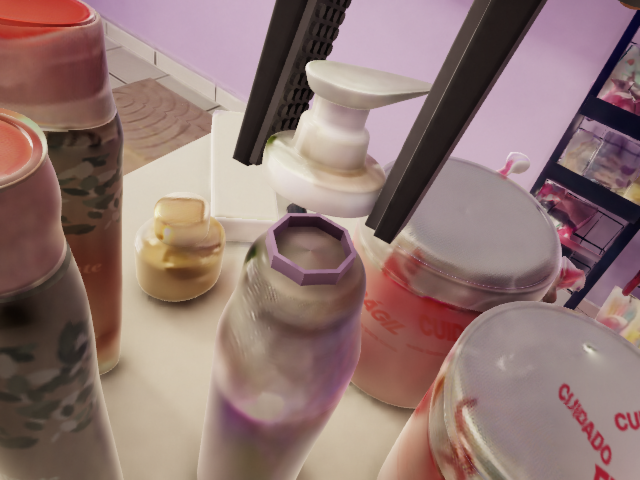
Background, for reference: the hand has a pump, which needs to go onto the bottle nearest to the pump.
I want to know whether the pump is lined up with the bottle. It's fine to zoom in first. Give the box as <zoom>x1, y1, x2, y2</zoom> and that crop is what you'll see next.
<zoom>170, 30, 480, 340</zoom>
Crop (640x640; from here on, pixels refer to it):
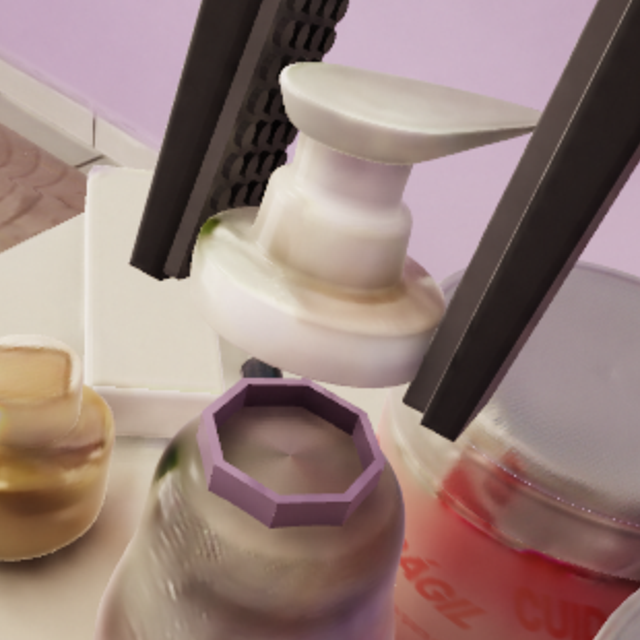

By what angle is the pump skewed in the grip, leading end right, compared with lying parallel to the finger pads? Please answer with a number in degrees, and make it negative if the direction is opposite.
3

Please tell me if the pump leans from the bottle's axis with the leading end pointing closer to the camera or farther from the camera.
closer

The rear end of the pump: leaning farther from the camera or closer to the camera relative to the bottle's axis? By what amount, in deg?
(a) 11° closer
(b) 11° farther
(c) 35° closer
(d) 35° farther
b

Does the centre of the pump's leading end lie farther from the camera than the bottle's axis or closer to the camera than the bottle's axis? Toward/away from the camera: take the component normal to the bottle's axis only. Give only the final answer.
closer

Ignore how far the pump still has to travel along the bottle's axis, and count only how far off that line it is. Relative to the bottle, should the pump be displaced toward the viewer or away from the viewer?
Away from the viewer

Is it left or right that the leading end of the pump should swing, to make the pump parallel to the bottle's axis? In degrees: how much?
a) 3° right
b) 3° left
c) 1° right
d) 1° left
a
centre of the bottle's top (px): (294, 436)
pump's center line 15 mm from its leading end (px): (349, 208)
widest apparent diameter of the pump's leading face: 256 px
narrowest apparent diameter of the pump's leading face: 109 px
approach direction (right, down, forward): [-0.21, 0.72, 0.66]
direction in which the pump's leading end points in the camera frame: [-0.29, 0.81, 0.50]
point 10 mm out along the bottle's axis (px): (309, 382)
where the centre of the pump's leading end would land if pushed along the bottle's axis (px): (275, 457)
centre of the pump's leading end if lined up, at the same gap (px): (332, 302)
